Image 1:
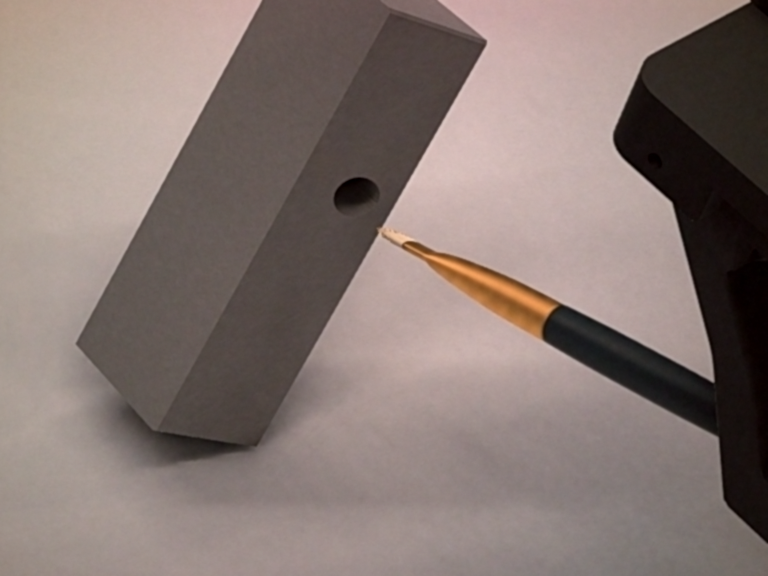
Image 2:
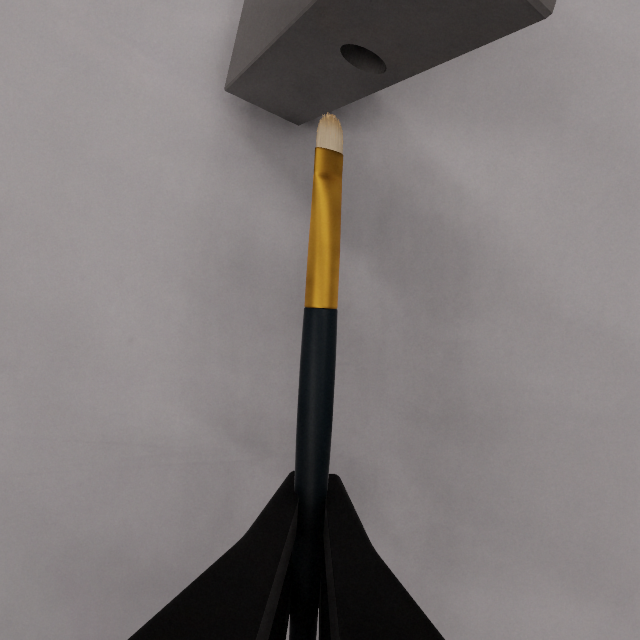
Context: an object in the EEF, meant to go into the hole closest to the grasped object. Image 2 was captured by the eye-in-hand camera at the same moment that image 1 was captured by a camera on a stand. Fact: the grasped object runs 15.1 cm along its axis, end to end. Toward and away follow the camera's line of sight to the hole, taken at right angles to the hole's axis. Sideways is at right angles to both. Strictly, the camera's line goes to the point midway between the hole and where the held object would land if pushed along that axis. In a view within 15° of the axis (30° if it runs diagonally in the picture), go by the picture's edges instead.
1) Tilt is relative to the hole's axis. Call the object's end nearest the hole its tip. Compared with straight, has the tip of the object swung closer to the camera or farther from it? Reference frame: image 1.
closer
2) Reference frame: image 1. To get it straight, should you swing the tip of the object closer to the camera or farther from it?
farther
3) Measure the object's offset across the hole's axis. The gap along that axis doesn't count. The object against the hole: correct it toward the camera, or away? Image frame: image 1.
away
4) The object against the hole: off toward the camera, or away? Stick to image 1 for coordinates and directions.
toward the camera
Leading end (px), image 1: (380, 229)
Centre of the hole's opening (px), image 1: (356, 196)
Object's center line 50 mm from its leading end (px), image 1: (588, 341)
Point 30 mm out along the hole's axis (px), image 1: (448, 281)
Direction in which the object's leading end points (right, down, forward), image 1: [-0.72, -0.40, 0.56]
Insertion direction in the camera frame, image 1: [-0.56, -0.53, 0.64]
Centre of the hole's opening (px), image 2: (363, 59)
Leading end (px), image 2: (331, 112)
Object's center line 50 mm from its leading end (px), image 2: (319, 341)
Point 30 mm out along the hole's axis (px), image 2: (327, 196)
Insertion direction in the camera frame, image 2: [0.26, -0.96, -0.12]
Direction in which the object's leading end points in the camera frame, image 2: [0.05, -1.00, -0.05]
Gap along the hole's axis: 13.1 mm
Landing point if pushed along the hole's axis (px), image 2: (348, 50)
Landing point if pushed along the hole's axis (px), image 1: (341, 193)
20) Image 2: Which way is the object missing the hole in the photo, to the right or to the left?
It's missing it to the left.
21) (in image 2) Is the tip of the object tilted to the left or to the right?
The tip is tilted to the left.
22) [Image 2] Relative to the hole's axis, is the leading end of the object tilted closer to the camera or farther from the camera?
Farther
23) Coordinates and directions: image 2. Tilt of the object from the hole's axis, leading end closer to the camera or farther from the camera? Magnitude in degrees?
Farther, 5 degrees
